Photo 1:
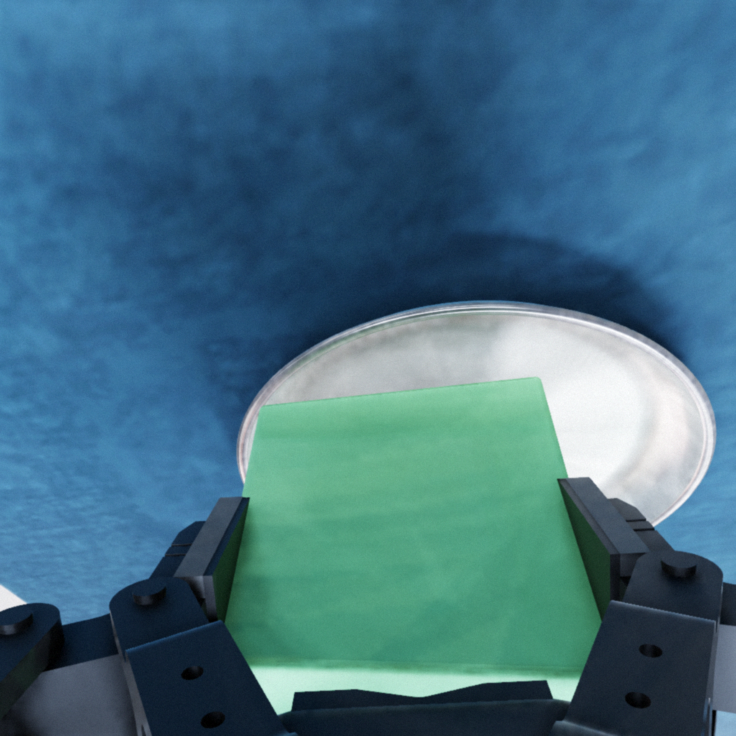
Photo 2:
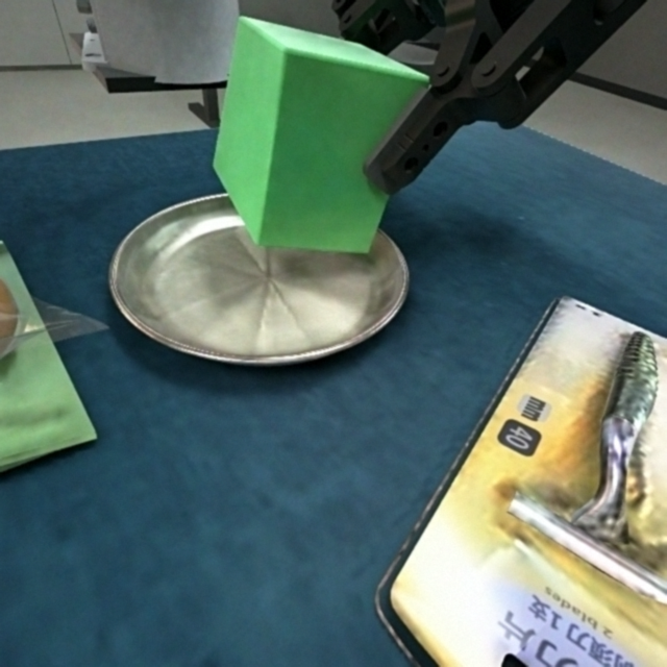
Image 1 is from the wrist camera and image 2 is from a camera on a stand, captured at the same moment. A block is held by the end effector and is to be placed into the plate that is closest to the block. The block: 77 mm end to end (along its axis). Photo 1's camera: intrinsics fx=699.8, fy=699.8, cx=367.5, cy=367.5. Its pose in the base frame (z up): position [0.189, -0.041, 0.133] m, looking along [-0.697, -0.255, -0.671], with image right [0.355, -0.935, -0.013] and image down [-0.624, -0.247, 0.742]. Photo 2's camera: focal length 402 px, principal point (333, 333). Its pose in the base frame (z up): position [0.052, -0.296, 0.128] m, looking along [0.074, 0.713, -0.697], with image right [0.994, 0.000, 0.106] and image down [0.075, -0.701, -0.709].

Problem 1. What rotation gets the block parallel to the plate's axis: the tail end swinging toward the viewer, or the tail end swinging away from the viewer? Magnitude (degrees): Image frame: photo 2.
1° toward
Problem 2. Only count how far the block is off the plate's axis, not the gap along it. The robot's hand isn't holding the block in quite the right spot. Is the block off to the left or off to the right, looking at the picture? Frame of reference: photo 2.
It's off to the right.
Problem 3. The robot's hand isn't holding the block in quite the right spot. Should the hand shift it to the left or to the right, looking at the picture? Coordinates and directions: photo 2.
It should shift it to the left.
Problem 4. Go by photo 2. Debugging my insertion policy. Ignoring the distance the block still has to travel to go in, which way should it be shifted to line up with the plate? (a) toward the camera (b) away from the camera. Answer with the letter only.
a
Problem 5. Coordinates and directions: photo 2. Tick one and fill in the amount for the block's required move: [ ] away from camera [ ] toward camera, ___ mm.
Toward camera, 23.4 mm
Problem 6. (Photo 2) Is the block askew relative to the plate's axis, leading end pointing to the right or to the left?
Left
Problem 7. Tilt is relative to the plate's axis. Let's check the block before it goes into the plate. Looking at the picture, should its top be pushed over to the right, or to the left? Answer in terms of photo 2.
Left
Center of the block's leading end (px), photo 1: (405, 478)
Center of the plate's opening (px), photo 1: (467, 474)
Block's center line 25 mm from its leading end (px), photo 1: (413, 548)
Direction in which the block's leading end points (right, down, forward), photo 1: [-0.04, -0.55, 0.84]
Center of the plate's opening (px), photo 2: (266, 255)
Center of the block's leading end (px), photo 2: (289, 209)
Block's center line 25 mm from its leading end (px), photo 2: (304, 162)
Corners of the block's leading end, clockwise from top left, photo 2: (212, 166), (313, 183), (368, 254), (254, 248)
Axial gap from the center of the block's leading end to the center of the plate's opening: 12.4 mm
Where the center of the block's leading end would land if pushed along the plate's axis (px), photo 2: (288, 231)
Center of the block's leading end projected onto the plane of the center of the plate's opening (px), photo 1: (404, 441)
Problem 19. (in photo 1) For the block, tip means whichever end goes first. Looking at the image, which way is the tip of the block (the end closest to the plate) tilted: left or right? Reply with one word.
left
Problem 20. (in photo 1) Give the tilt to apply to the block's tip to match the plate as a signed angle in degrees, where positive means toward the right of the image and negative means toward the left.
+4°
